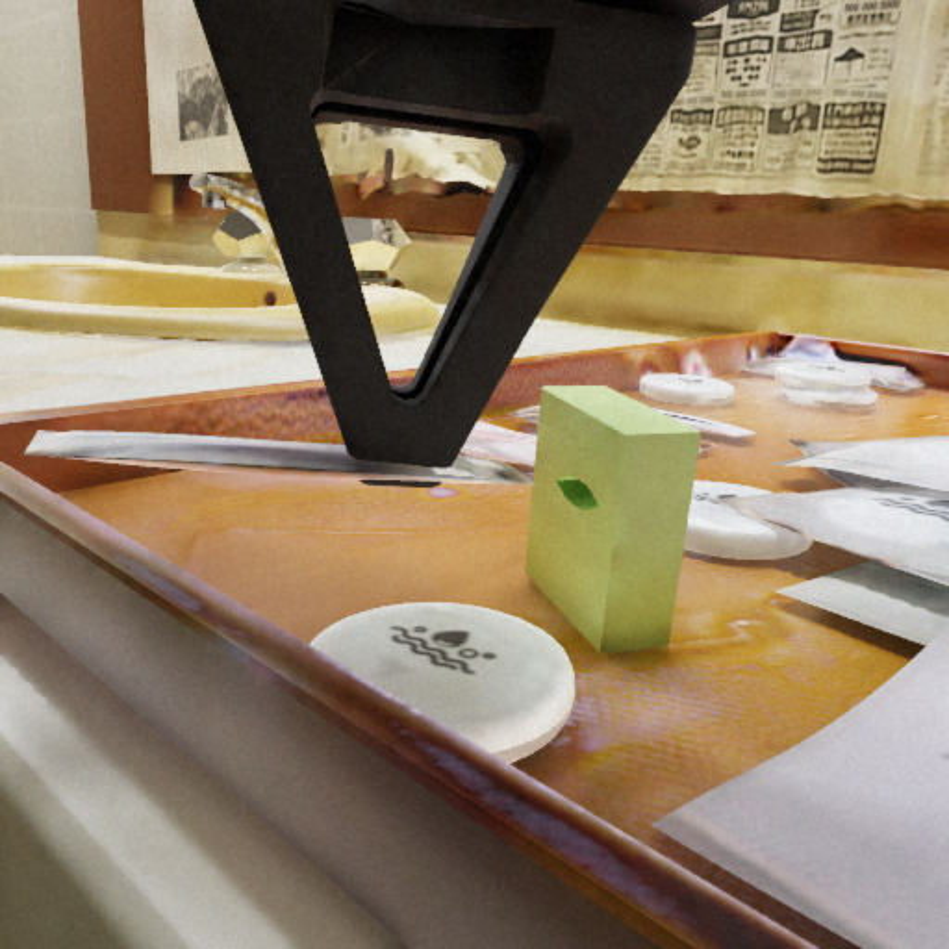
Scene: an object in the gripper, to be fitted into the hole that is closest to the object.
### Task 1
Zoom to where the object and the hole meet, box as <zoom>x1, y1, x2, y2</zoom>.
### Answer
<zoom>160, 220, 700, 760</zoom>
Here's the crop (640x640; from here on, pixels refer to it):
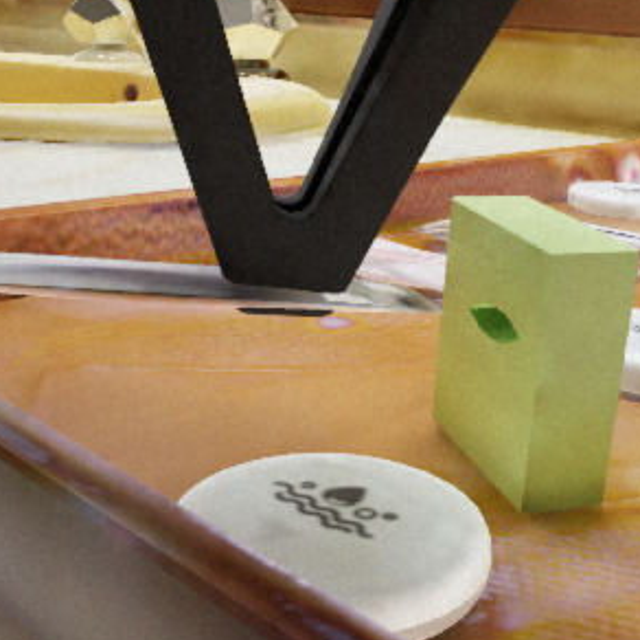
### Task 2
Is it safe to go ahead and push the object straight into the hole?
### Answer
Not yet. Tilt the object's back end 6.2° down in the image and 4.4° toward the camera, pivoting on its leading end. Move the object 4.3 mm down in the image and 3.0 mm away from the camera. Then push it straight in.
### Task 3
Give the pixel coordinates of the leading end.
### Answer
(428, 298)
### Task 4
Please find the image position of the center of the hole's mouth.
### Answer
(493, 322)
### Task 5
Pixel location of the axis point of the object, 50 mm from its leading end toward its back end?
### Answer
(87, 277)
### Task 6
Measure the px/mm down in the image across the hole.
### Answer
6.3
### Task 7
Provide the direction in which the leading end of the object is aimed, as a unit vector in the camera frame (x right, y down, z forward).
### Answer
[0.96, 0.06, 0.26]
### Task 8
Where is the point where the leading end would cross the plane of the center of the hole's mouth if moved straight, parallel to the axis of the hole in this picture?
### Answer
(500, 295)
